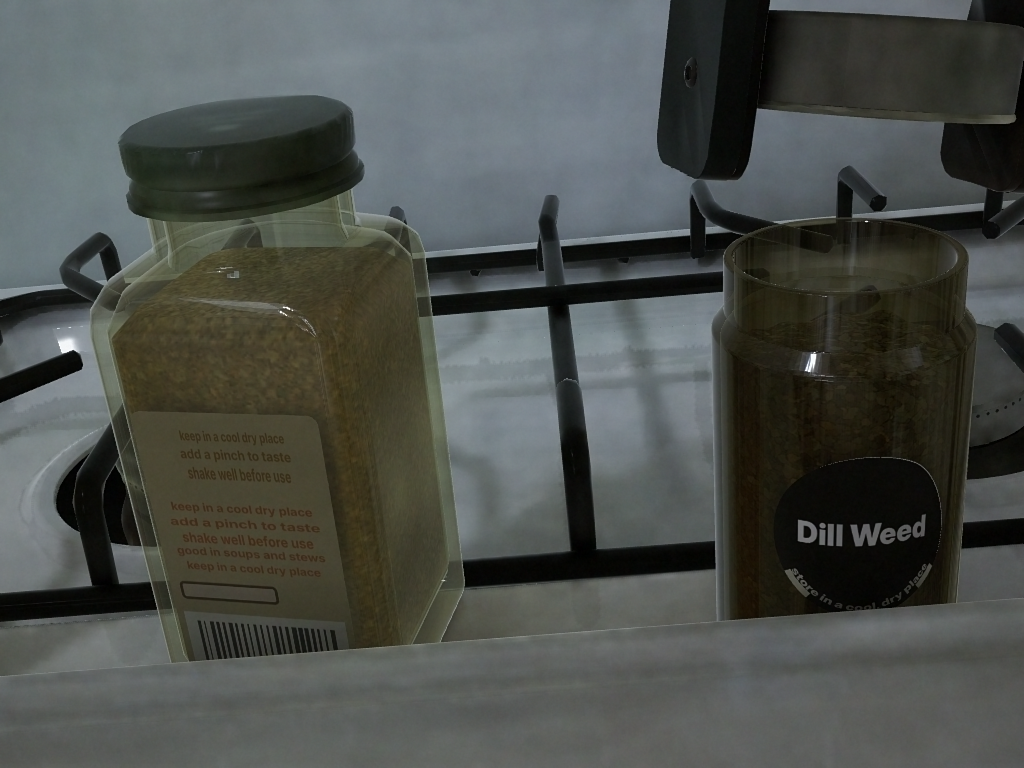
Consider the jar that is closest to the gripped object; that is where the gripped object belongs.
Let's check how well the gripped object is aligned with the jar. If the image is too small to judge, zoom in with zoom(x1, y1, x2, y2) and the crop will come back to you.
zoom(594, 0, 1024, 430)
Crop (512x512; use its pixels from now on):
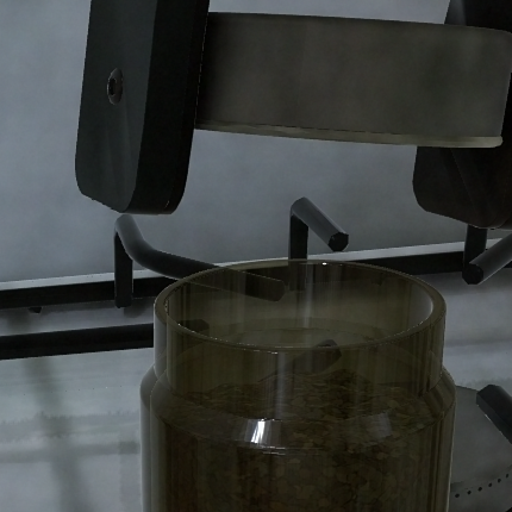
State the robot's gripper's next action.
Tilt the gripped object's top 6 deg left and 11 deg towards the camera, pivoting on its bottom. Shift the gripped object 2 mm left and 5 mm away from the camera. Then slide it straight on.
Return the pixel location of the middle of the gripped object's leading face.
x=314, y=132
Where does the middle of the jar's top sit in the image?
x=296, y=300
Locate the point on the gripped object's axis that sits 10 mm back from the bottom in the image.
x=324, y=52
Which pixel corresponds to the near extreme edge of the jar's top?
x=294, y=351
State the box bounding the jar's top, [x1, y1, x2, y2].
[153, 258, 445, 351]
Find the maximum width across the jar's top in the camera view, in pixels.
292
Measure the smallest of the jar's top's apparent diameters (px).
93
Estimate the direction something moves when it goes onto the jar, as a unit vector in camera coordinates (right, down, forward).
[0.09, 0.91, 0.41]
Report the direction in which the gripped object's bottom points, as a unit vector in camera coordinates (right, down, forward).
[-0.06, 0.96, 0.27]
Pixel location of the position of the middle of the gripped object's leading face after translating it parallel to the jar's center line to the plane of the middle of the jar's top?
x=308, y=312
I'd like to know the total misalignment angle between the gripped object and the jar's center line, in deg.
12
